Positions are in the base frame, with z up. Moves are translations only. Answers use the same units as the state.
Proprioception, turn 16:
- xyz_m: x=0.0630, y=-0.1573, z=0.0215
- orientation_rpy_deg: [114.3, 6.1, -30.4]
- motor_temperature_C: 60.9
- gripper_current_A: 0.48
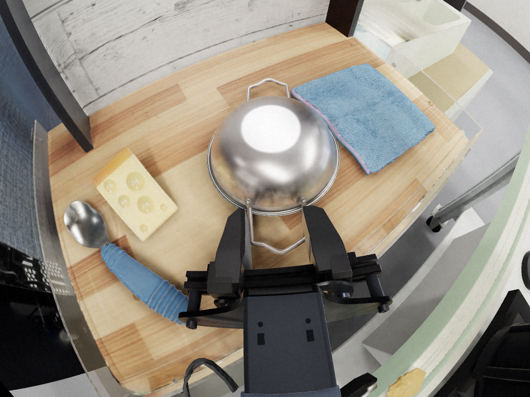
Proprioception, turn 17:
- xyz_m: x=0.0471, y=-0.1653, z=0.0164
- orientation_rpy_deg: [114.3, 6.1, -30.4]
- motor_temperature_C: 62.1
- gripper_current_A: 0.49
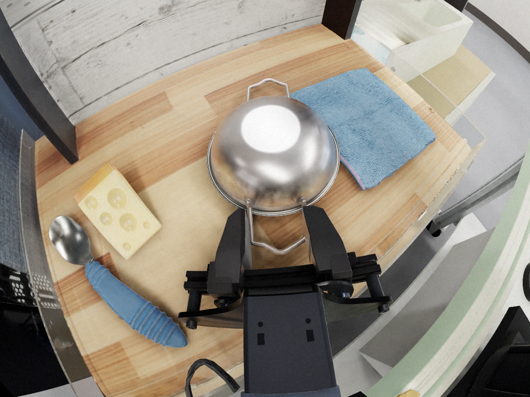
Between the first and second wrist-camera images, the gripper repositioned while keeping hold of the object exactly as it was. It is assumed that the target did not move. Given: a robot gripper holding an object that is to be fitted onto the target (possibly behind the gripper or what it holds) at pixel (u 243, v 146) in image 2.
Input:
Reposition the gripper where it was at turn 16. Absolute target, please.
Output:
x=0.0630, y=-0.1573, z=0.0215
